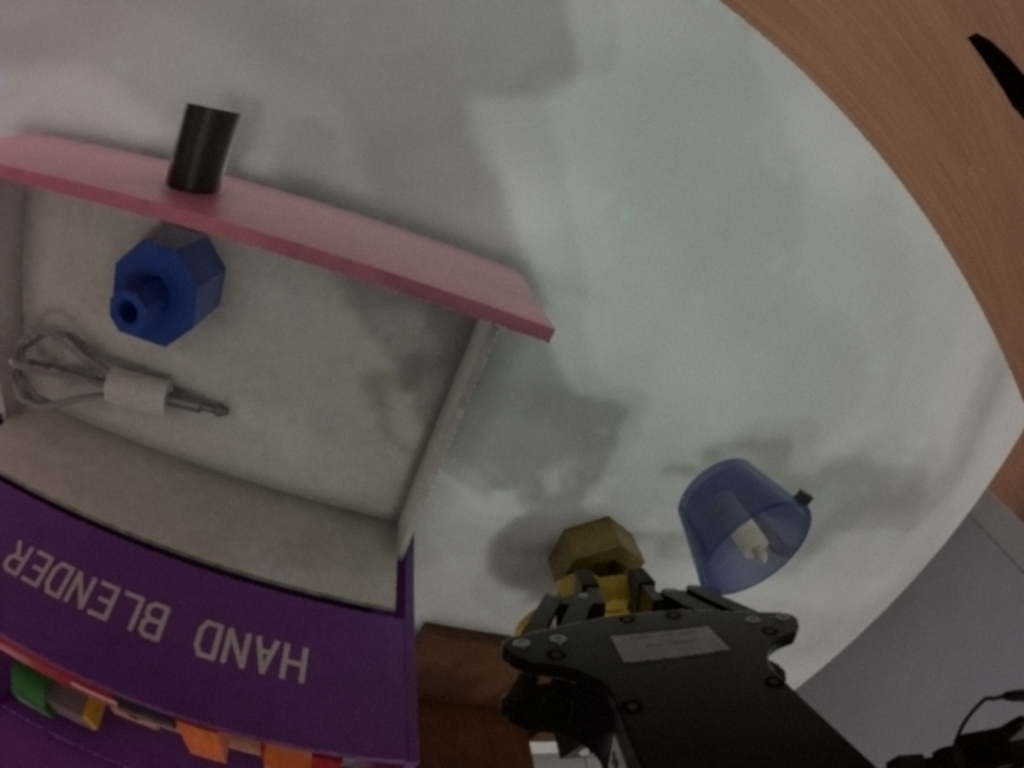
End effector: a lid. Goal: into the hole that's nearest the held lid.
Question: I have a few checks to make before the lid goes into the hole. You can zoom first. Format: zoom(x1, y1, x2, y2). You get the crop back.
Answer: zoom(480, 500, 660, 680)
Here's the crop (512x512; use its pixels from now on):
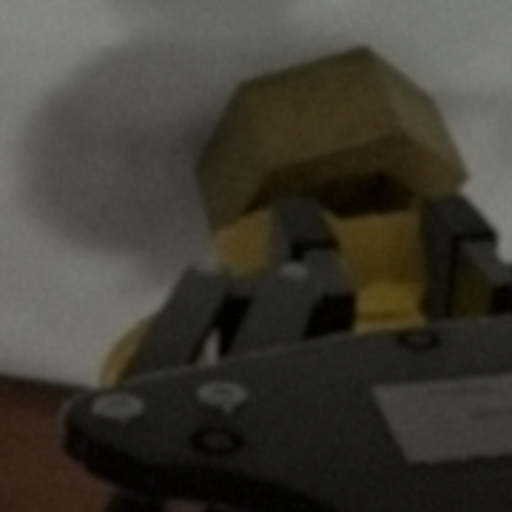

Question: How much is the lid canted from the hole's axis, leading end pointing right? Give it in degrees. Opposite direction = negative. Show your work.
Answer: Leading end at (276, 244)
10 mm back along its center line: (286, 289)
If it were straight, that would be at (289, 287)
The difference has a component of 4.0 px left
At about 5.72 px/mm, that's 4.0 / 5.72 = 0.7 mm
Its rear end leans asin(0.7 / 10) = 4° that way, so its leading end points right
So: 4

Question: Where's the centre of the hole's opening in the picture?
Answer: (345, 218)

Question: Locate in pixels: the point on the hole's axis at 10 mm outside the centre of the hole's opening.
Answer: (361, 259)

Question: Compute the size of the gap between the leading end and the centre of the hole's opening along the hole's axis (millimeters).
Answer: 2.9 mm

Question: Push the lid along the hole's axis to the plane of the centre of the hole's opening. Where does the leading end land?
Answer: (272, 231)
